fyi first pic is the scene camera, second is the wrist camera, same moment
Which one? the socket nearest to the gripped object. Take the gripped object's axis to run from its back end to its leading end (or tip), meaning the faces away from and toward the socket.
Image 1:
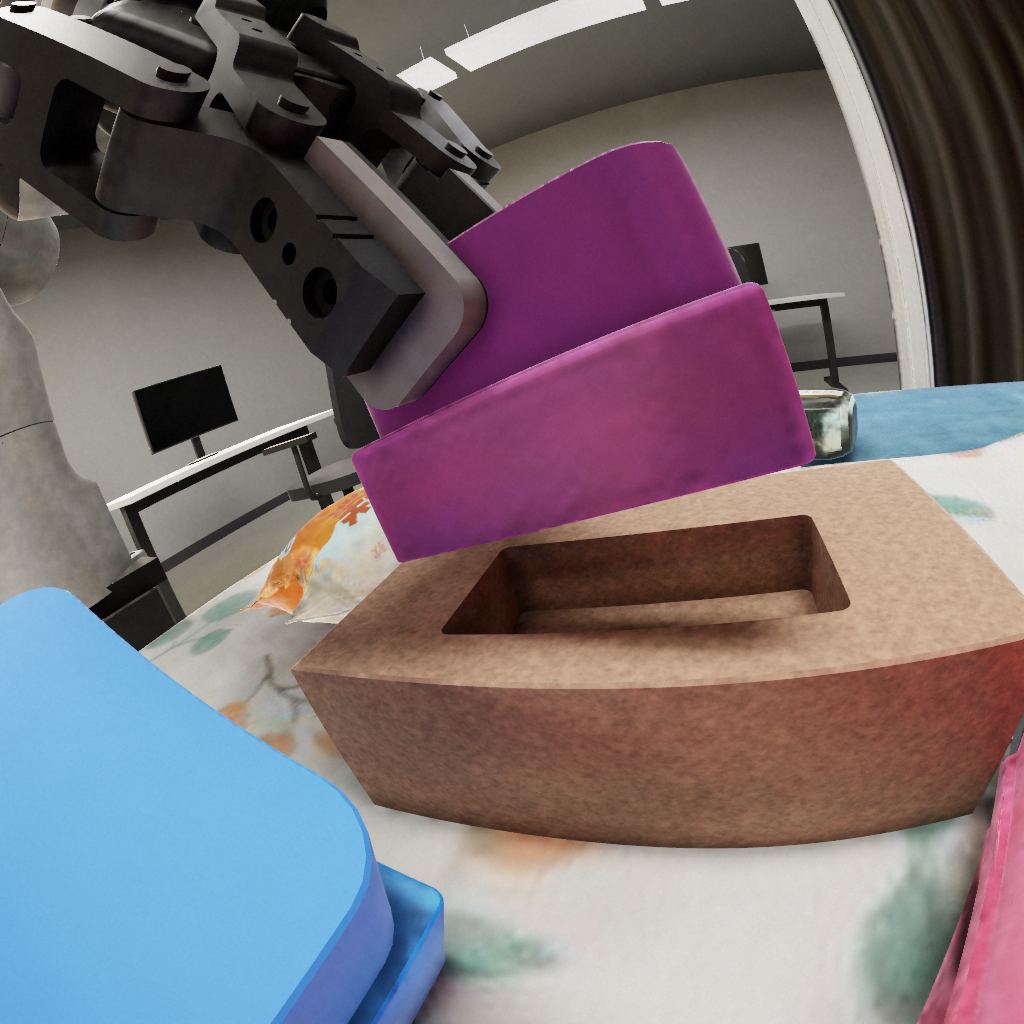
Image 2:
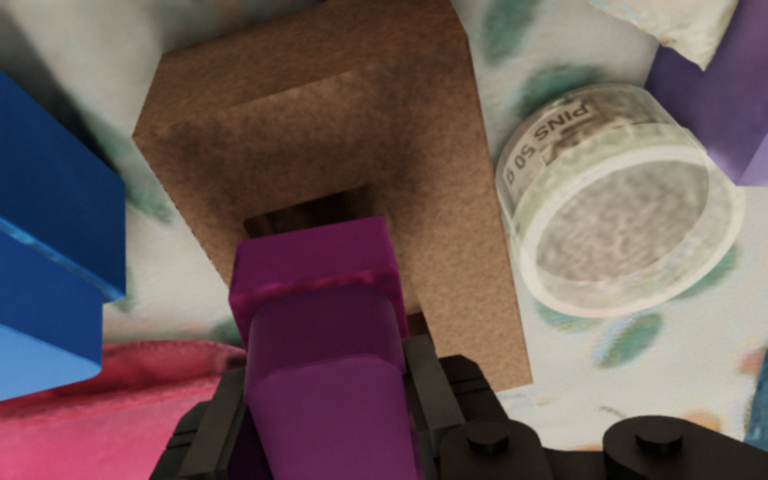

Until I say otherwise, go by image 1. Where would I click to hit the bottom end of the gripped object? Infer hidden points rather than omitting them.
(600, 485)
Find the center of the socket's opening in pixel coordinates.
(642, 573)
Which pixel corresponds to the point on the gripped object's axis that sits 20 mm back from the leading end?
(550, 360)
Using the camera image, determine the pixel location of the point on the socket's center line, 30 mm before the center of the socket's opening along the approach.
(607, 396)
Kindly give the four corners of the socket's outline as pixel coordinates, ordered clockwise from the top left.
(503, 547), (809, 513), (853, 608), (437, 634)
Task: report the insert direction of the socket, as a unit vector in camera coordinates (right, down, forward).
[0.26, 0.91, 0.32]
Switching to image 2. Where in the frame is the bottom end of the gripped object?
(337, 343)
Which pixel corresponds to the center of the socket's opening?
(350, 294)
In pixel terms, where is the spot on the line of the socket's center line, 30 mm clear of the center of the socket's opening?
(359, 392)
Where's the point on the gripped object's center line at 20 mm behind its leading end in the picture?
(342, 407)
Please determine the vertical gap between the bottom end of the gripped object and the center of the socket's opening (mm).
17.6
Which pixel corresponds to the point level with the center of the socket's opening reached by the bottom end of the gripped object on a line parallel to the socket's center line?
(333, 289)
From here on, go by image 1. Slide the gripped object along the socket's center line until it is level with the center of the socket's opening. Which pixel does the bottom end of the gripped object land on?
(620, 585)
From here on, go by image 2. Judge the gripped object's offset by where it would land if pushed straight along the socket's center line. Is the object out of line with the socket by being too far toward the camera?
Yes
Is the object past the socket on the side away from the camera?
No
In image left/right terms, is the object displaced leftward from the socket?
Yes
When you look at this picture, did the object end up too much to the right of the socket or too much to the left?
left
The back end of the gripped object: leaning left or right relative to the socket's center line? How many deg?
1.1 degrees right
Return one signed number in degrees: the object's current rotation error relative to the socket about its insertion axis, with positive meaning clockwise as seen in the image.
8.3
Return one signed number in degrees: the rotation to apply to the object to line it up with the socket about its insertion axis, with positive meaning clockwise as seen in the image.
-8.3
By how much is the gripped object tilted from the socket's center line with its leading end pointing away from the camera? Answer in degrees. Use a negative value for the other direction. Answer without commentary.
10.2
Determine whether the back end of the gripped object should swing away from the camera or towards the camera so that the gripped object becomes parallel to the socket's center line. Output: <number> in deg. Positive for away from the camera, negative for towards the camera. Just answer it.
10.2
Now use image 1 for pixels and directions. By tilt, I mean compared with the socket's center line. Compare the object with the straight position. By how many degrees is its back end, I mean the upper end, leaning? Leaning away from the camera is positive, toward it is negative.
+5.6°
